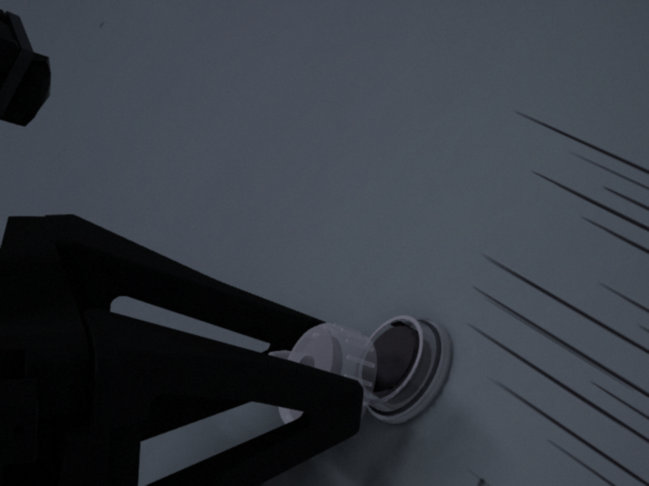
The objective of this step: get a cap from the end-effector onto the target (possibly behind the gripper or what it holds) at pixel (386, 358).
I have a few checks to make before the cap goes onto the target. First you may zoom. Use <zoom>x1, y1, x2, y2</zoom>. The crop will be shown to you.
<zoom>210, 200, 480, 470</zoom>
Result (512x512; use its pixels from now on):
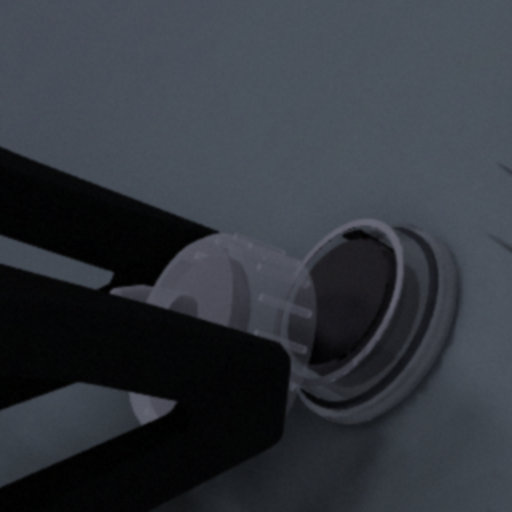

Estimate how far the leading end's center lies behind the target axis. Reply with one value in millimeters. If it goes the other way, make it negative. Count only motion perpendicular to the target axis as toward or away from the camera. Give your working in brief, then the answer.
Leading end at [256, 359], target at [334, 300]
Gap along the axis ≈ 3.7 mm
Pushed straight on, it lands at [275, 370]
Its miss has a component of 16.0 px away from the viewer
Scale that way ≈ 4.12 px/mm
Offset = 16.0 / 4.12 = 3.9 mm
=> 3.9

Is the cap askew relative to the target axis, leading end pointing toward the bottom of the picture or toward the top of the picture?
Up

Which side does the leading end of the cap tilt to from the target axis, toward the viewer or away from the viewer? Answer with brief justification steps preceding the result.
Leading end at [256, 359]
10 mm back along its center line: [195, 338]
If it were straight, that would be at [203, 329]
The difference has a component of 4.4 px away from the viewer
At about 4.02 px/mm, that's 4.4 / 4.02 = 1.1 mm
Its tail end leans asin(1.1 / 10) = 6° that way, so its leading end points toward the viewer
=> Toward
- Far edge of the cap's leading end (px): [213, 330]
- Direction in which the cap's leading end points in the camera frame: [0.84, 0.32, 0.43]
